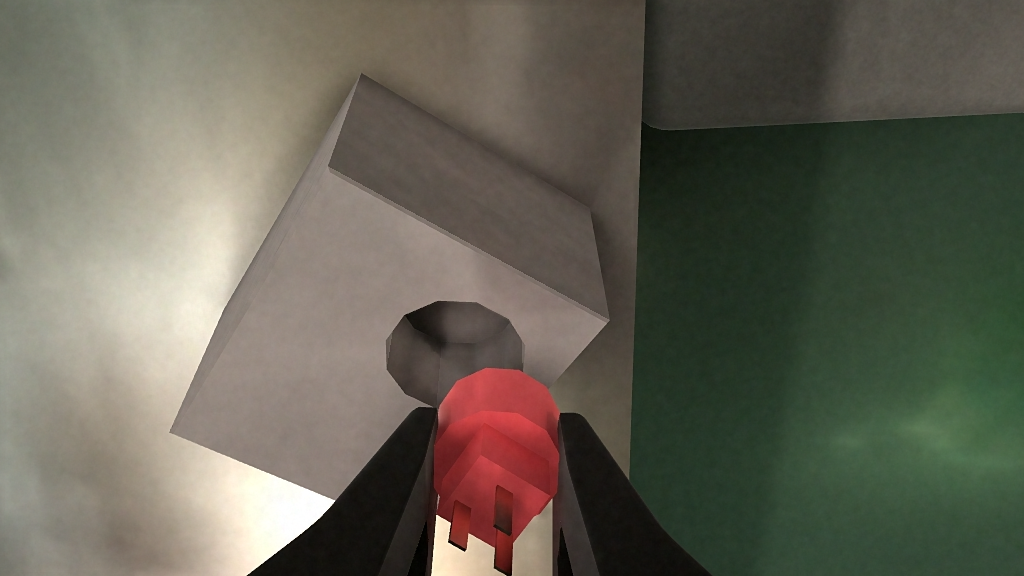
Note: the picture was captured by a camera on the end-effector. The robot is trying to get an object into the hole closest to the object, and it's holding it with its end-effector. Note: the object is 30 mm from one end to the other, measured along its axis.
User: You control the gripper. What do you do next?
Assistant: Swing the object's tail end 3 degrees to the right and 15 degrees further from the camera, pivoting on its leading end. Shift the object 6.8 mm to the left. Then guide it straight in.

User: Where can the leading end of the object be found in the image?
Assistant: (499, 420)

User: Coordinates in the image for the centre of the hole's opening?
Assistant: (455, 357)

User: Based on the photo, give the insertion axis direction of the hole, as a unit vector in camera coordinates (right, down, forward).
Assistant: [-0.01, -0.56, 0.83]

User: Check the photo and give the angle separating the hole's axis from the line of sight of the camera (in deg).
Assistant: 39 degrees

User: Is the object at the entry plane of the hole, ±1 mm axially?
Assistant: no

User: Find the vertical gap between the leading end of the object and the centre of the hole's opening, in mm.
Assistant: 13.6 mm

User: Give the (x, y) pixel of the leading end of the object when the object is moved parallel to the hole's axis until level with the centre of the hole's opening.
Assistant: (499, 359)
